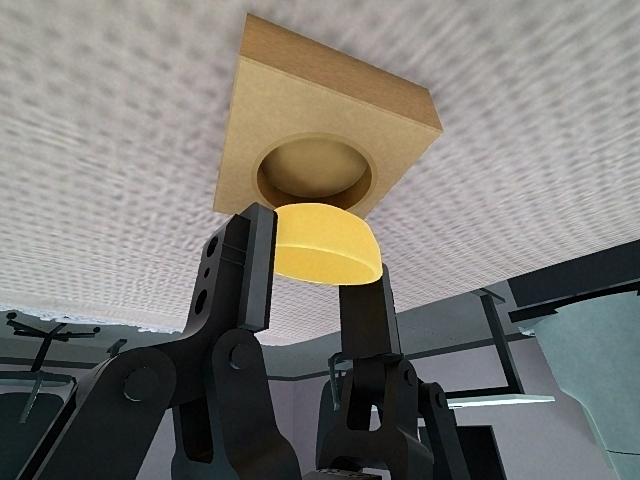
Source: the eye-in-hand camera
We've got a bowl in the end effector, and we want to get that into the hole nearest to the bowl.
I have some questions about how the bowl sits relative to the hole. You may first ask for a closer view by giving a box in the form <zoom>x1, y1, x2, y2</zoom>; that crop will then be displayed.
<zoom>230, 40, 470, 280</zoom>
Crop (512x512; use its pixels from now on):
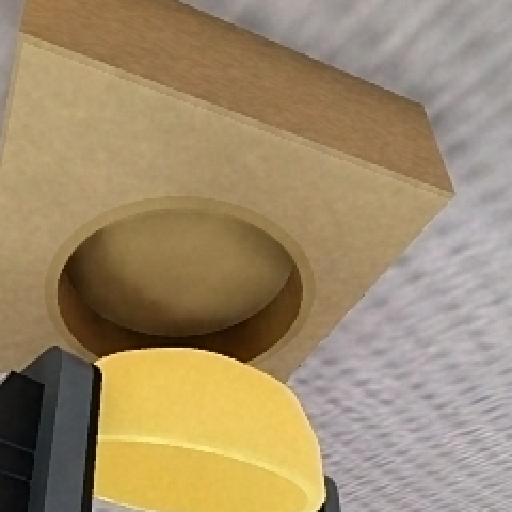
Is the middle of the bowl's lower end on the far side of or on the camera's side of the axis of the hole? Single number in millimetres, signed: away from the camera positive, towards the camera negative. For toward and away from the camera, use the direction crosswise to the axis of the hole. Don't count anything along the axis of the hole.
-0.2
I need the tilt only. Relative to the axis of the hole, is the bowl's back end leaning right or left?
left
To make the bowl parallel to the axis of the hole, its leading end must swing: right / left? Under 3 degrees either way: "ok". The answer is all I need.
left
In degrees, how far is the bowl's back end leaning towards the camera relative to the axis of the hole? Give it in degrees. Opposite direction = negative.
-11
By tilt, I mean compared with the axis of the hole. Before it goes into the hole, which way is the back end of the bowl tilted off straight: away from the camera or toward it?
The back end is tilted 11° away from the camera.
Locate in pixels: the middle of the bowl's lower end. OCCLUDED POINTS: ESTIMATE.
x=194, y=382
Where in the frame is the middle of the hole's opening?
x=180, y=306
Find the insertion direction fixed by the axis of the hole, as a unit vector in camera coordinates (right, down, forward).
[-0.03, -0.86, 0.52]
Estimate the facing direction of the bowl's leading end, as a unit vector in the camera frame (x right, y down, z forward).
[0.15, -0.93, 0.35]
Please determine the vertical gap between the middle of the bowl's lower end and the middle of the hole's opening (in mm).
18.3
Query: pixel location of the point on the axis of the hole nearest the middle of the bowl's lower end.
x=182, y=382
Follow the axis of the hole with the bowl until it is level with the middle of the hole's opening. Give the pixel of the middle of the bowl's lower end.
x=191, y=305
